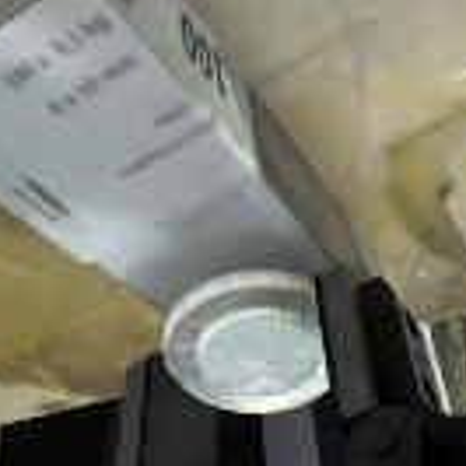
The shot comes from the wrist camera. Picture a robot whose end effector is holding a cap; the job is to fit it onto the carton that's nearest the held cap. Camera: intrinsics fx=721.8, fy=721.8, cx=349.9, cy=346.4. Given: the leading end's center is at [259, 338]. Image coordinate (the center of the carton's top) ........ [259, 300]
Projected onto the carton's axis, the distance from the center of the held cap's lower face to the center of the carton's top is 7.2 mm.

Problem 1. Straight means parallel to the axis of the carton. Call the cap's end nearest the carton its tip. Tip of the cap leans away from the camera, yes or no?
Yes

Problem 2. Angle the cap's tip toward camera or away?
toward

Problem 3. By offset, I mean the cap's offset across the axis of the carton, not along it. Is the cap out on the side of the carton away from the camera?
Yes

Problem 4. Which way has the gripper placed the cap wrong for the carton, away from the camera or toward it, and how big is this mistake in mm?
Away from the camera, 3.9 mm.

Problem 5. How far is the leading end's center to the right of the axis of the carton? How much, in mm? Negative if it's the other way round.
-0.7
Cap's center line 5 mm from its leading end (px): [260, 355]
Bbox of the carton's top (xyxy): [83, 160, 402, 397]
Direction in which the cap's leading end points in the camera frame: [-0.12, -0.73, 0.67]
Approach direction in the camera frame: [-0.15, -0.78, 0.61]
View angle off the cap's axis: 46 deg
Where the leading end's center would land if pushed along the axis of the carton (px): [257, 312]
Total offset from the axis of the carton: 3.9 mm
